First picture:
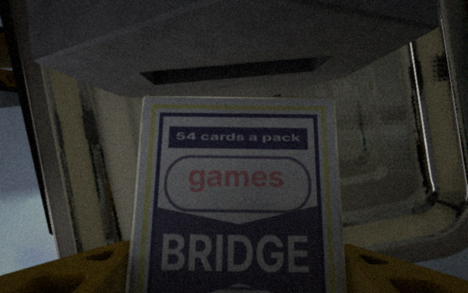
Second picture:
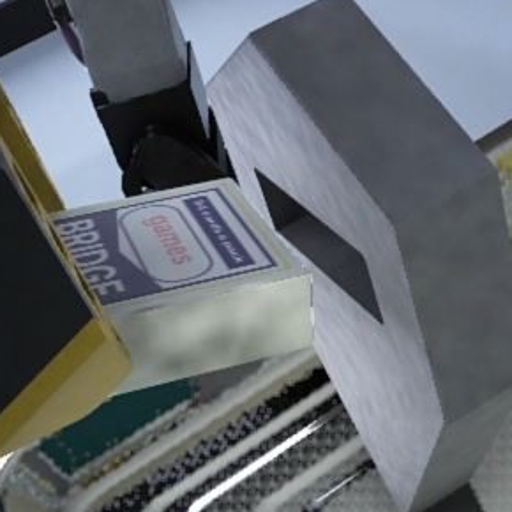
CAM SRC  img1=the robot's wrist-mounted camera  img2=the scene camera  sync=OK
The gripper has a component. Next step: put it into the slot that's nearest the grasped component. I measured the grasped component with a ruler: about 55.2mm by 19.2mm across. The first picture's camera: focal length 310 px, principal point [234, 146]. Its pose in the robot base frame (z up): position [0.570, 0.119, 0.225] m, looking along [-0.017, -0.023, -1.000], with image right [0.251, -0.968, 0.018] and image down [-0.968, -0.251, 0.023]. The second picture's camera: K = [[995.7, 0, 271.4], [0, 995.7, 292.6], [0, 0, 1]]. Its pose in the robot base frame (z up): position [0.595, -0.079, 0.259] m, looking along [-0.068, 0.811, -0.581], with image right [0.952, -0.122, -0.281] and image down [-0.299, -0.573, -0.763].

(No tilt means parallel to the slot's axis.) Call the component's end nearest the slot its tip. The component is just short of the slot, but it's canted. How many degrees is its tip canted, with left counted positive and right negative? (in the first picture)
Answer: -5.4°
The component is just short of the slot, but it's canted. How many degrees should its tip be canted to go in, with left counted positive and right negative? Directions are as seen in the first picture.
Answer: +5.4°
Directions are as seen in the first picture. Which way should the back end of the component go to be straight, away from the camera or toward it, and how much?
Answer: Away from the camera, 14.8 degrees.
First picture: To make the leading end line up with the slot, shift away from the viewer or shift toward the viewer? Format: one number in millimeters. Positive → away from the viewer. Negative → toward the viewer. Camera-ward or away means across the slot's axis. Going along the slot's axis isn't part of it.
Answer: 2
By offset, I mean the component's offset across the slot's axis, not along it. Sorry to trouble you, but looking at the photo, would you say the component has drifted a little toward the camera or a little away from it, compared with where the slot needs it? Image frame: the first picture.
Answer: toward
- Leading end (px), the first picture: [238, 106]
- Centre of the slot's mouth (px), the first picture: [235, 71]
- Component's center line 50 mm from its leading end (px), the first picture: [236, 276]
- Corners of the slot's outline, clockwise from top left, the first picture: [137, 72], [333, 55], [313, 71], [154, 85]
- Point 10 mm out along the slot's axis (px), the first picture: [238, 102]
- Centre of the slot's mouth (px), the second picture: [314, 241]
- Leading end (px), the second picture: [271, 254]
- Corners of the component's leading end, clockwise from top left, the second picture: [232, 174], [312, 271], [315, 347], [237, 241]
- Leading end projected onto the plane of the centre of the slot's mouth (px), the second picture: [311, 232]
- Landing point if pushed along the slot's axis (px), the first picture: [234, 70]
